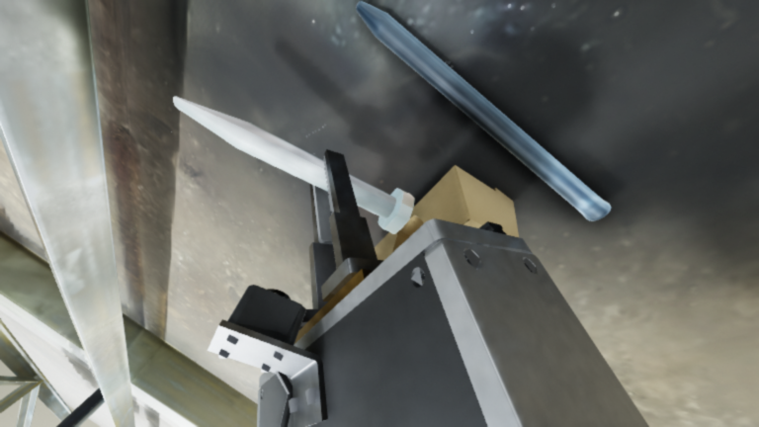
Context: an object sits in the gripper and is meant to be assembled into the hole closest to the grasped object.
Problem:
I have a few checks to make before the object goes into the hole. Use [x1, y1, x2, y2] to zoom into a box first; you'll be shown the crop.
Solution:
[220, 110, 460, 350]
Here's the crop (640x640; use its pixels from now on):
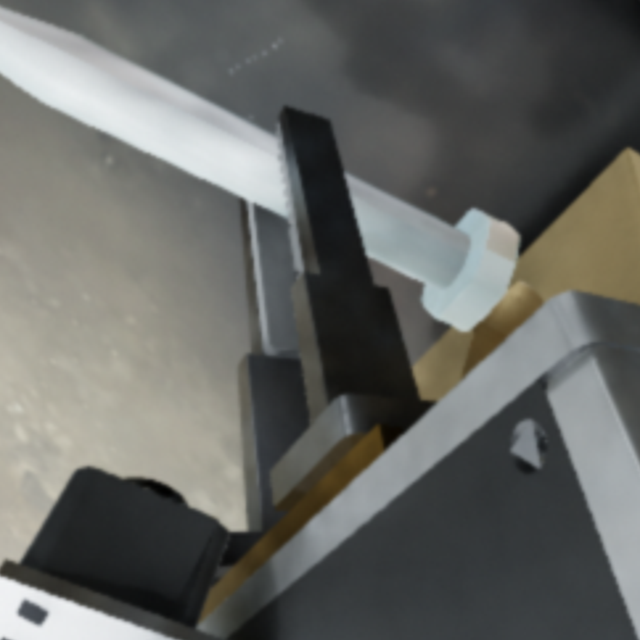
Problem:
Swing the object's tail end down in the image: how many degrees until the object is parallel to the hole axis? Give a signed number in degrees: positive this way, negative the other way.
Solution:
-1
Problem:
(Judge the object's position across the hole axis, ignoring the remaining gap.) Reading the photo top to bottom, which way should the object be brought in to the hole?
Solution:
Toward the bottom
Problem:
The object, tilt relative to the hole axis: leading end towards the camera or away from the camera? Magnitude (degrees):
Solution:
away, 1°
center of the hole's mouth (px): (499, 344)
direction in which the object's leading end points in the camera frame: [0.85, 0.41, 0.33]
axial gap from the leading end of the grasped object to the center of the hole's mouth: 1.23 cm
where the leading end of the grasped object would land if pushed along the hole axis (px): (523, 297)
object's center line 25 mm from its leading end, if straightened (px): (413, 240)
